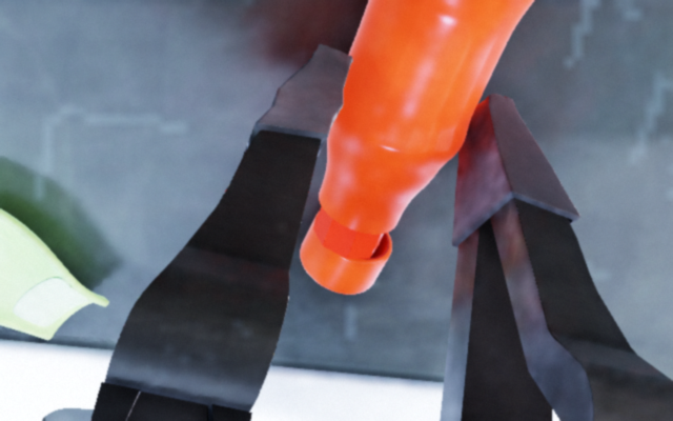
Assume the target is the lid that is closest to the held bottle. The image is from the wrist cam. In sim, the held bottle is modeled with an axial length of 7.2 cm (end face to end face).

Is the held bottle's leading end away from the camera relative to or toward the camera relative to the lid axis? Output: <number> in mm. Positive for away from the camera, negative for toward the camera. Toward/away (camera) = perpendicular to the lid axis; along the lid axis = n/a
-7.5
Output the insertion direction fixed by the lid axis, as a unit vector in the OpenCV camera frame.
[-0.37, 0.72, 0.58]
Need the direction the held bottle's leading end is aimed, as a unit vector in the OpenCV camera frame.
[-0.31, 0.77, 0.55]
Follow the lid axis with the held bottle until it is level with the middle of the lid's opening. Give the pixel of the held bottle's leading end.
(340, 246)
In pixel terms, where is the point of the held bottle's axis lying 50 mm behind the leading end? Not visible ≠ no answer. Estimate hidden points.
(427, 45)
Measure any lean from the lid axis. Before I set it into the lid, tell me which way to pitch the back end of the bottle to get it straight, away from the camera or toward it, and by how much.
Toward the camera by 2°
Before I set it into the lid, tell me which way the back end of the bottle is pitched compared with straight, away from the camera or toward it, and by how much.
Away from the camera by 2°
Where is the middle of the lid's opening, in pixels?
(354, 231)
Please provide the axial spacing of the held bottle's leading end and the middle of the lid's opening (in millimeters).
3.0 mm
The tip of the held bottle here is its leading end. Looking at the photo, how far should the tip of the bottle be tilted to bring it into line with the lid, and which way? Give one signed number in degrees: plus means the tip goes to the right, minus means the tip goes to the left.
-4°
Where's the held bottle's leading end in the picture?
(345, 237)
